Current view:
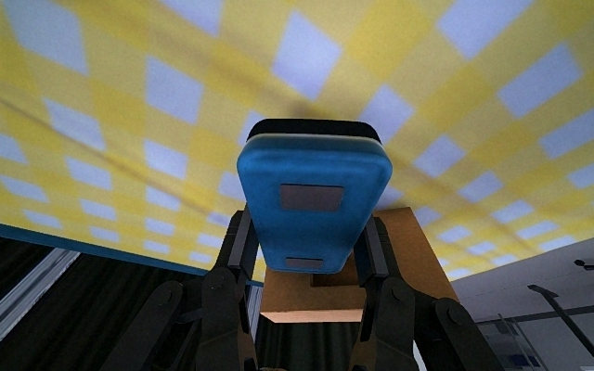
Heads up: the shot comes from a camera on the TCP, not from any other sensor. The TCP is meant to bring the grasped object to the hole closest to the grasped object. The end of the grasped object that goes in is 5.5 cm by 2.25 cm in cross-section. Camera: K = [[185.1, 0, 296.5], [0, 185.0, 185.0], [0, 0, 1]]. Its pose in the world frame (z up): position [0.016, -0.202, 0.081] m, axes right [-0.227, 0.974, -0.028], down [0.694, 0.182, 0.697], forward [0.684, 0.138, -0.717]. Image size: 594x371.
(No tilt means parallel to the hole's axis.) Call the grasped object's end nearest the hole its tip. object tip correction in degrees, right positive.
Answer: 13

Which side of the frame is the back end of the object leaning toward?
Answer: Right

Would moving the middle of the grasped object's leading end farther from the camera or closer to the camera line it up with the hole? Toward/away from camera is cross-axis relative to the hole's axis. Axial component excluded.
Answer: Closer

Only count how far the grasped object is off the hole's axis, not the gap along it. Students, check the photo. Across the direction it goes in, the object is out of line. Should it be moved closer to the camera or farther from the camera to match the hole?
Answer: Closer

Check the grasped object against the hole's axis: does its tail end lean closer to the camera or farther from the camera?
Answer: Closer

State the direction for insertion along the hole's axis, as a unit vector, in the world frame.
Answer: [0.89, 0.45, 0.00]

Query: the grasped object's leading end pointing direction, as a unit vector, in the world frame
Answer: [0.98, 0.21, -0.05]

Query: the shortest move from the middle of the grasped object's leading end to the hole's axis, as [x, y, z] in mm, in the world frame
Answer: [-14.4, 28.3, 7.1]

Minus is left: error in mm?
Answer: -29 mm

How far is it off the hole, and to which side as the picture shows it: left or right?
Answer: 29 mm to the left

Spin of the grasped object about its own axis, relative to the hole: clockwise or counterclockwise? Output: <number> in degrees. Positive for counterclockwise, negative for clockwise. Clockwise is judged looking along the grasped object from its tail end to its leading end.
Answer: -2

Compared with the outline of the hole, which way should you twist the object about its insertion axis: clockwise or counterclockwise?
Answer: Twist it counterclockwise.

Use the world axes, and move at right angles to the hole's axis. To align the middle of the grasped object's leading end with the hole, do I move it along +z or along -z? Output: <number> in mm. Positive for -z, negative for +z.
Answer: -7

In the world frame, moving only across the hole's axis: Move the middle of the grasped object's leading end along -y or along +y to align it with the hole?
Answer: +y

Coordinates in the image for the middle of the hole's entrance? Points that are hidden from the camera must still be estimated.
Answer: (345, 268)

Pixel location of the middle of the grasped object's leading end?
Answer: (303, 258)

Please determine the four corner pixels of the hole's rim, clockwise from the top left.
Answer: (309, 256), (380, 250), (390, 283), (310, 287)

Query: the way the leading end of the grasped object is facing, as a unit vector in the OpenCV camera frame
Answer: [-0.01, 0.68, 0.73]

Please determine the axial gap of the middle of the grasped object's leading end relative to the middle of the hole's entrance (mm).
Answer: 8 mm

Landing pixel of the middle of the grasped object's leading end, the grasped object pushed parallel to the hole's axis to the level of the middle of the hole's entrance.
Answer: (305, 262)
